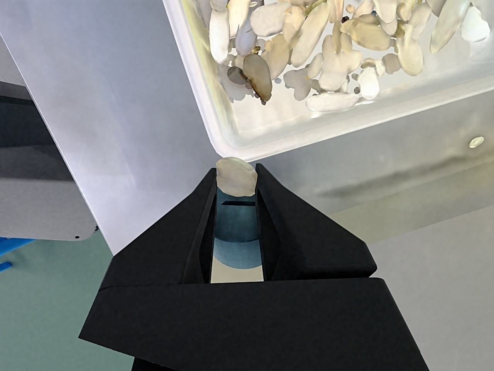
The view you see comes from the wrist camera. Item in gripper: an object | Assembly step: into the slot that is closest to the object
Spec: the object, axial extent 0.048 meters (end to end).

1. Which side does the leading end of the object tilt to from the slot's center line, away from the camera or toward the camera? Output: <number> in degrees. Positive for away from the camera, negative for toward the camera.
22
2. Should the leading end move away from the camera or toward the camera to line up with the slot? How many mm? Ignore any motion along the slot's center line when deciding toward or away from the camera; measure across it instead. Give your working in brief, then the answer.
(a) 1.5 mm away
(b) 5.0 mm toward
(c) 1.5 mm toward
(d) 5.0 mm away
Leading end at (239, 195), slot at (241, 203)
Gap along the axis ≈ 2.3 mm
Pushed straight in, it lands at (239, 198)
Its miss has a component of 5.5 px away from the camera
Scale that way ≈ 1.1 px/mm
Offset = 5.5 / 1.1 = 5.0 mm
Final answer: b
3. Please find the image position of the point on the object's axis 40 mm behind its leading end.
(233, 165)
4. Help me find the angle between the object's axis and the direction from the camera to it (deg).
22°
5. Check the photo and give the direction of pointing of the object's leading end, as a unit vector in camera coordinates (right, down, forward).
[0.05, 0.42, 0.91]
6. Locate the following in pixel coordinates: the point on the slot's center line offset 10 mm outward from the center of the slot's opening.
(239, 192)
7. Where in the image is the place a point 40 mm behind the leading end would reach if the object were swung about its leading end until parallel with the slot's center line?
(232, 144)
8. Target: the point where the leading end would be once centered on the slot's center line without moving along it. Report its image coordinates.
(240, 201)
